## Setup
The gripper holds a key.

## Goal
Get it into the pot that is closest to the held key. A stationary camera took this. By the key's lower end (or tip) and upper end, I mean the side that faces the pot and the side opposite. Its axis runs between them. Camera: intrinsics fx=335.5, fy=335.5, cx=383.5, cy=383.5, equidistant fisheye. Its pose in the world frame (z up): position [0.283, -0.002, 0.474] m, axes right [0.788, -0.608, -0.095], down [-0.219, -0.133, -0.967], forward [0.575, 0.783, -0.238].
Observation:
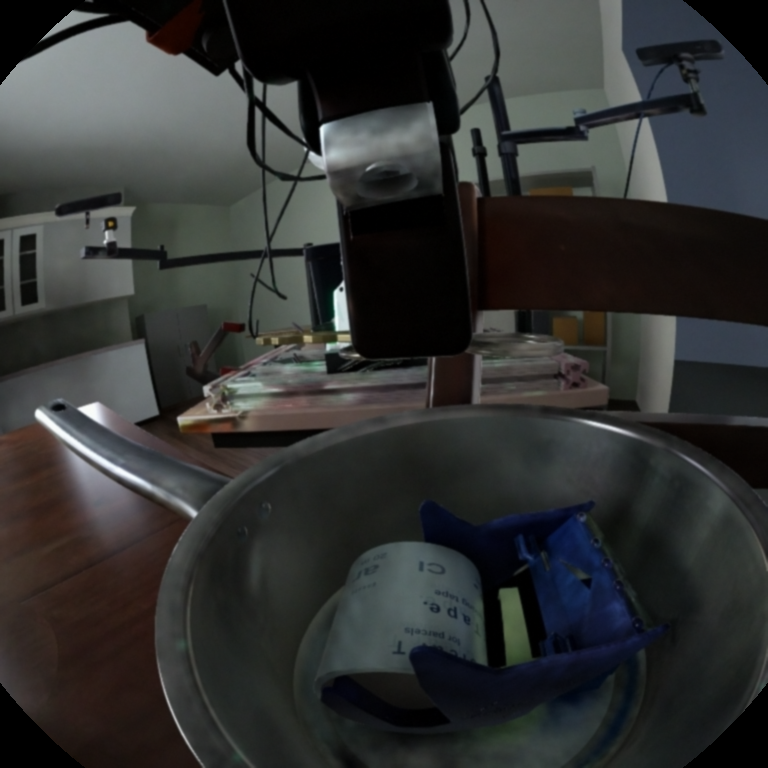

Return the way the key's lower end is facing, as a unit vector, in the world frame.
[-0.04, 0.03, -1.00]

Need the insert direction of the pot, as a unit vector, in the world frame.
[0.00, 0.00, -1.00]

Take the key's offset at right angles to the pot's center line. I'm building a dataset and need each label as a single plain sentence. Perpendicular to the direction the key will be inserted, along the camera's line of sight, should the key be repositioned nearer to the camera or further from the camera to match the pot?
It should be repositioned nearer to the camera.

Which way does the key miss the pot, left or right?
left

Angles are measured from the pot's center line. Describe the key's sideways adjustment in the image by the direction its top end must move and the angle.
Left, 3°

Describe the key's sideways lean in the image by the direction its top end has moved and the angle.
Right, 3°

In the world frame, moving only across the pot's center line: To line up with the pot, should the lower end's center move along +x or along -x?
+x
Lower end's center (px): [451, 352]
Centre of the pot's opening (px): [493, 503]
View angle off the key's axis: 81°
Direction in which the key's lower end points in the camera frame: [0.04, 0.97, 0.24]
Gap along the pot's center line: 36 mm
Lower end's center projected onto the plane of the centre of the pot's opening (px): [455, 499]
